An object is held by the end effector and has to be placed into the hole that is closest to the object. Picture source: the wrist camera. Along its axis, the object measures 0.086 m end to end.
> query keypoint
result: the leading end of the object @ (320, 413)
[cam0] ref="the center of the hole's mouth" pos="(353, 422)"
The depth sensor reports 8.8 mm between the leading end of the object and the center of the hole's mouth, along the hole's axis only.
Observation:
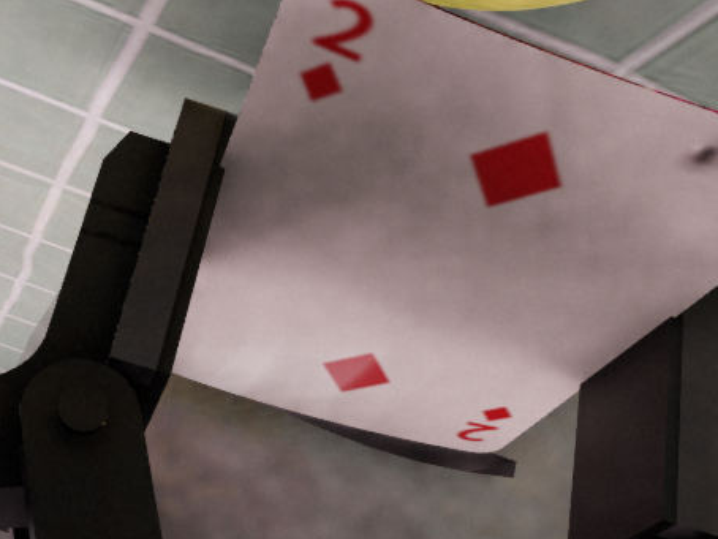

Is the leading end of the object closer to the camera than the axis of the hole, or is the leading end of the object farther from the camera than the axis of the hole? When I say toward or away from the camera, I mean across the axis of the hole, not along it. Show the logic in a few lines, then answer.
Leading end at (320, 413), hole at (353, 422)
Gap along the axis ≈ 8.8 mm
Pushed straight in, it lands at (300, 422)
Its miss has a component of 48.7 px closer to the camera
Scale that way ≈ 5.61 px/mm
Offset = 48.7 / 5.61 = 8.7 mm
So: closer
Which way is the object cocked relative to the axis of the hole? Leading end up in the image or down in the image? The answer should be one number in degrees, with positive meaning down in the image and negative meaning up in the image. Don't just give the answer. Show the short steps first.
Leading end at (320, 413)
50 mm back along its center line: (442, 257)
If it were straight, that would be at (484, 344)
The difference has a component of 96.8 px up in the image
At about 8.57 px/mm, that's 96.8 / 8.57 = 11.3 mm
Its rear end leans asin(11.3 / 50) = 13° that way, so its leading end points down in the image
So: 13
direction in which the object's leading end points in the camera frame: [-0.20, 0.39, 0.90]
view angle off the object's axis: 28°
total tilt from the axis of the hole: 13°
